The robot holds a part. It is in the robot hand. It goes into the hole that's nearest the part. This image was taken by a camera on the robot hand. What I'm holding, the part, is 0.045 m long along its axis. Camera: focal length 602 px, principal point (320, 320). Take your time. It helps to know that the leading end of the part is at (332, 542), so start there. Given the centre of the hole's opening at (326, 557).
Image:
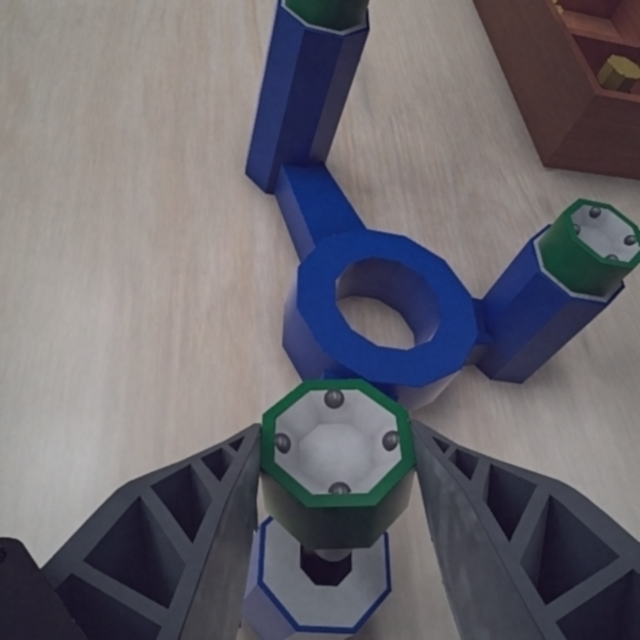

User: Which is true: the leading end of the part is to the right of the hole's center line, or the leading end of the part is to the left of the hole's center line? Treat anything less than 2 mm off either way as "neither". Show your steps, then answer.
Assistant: Leading end at (332, 542), hole at (326, 557)
Gap along the axis ≈ 12.3 mm
Pushed straight in, it lands at (320, 554)
Its miss has a component of 5.3 px to the left
Scale that way ≈ 3.66 px/mm
Offset = 5.3 / 3.66 = 1.4 mm
Final answer: neither

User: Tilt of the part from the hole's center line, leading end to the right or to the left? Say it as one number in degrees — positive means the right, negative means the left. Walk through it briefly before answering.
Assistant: Leading end at (332, 542)
30 mm back along its center line: (335, 477)
If it were straight, that would be at (370, 506)
The difference has a component of 32.2 px to the left
At about 4.54 px/mm, that's 32.2 / 4.54 = 7.1 mm
Its rear end leans asin(7.1 / 30) = 14° that way, so its leading end points to the right
Final answer: 14

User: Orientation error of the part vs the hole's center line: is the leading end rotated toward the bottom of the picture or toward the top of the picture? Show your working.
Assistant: Leading end at (332, 542)
30 mm back along its center line: (335, 477)
If it were straight, that would be at (370, 506)
The difference has a component of 28.2 px toward the top of the picture
At about 4.66 px/mm, that's 28.2 / 4.66 = 6.1 mm
Its rear end leans asin(6.1 / 30) = 12° that way, so its leading end points toward the bottom of the picture
Final answer: Down

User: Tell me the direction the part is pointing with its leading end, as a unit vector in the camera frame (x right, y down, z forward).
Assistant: [0.00, 0.72, 0.69]
